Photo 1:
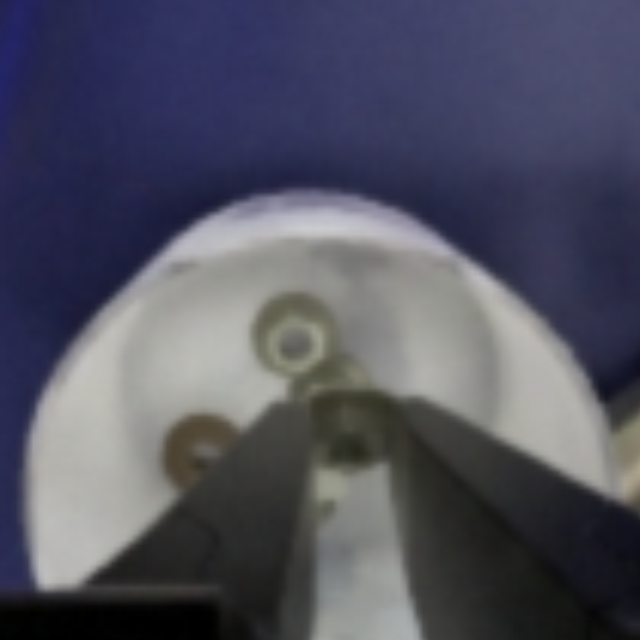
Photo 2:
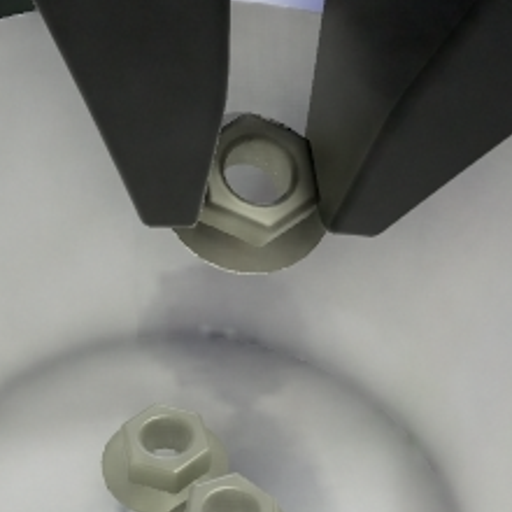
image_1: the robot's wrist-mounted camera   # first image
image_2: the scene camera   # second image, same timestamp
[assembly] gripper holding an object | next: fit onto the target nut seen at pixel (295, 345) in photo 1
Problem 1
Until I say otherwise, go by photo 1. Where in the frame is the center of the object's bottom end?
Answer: [345, 414]
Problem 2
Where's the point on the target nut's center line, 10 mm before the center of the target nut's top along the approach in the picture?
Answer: [296, 367]
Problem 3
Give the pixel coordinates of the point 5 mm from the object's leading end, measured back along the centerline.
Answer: [349, 452]
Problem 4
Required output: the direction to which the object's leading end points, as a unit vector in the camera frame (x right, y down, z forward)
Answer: [-0.01, -0.71, 0.70]
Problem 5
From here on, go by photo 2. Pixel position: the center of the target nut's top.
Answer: [166, 435]
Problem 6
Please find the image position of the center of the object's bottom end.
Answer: [245, 193]
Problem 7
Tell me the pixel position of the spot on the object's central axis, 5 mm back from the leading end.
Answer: [257, 171]
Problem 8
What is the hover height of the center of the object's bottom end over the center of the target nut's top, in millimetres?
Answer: 29 mm
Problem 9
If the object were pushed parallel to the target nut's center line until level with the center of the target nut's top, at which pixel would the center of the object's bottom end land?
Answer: [220, 426]
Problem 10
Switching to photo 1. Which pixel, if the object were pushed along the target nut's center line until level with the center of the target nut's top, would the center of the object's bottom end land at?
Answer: [333, 338]
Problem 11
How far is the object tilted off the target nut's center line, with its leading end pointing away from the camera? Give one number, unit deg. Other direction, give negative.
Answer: -36.9
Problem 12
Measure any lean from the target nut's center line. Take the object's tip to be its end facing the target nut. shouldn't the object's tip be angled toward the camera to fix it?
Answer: no
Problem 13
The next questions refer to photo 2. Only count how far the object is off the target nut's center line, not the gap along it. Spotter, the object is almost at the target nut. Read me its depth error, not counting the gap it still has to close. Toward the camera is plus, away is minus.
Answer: -2 mm
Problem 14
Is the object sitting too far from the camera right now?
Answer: Yes
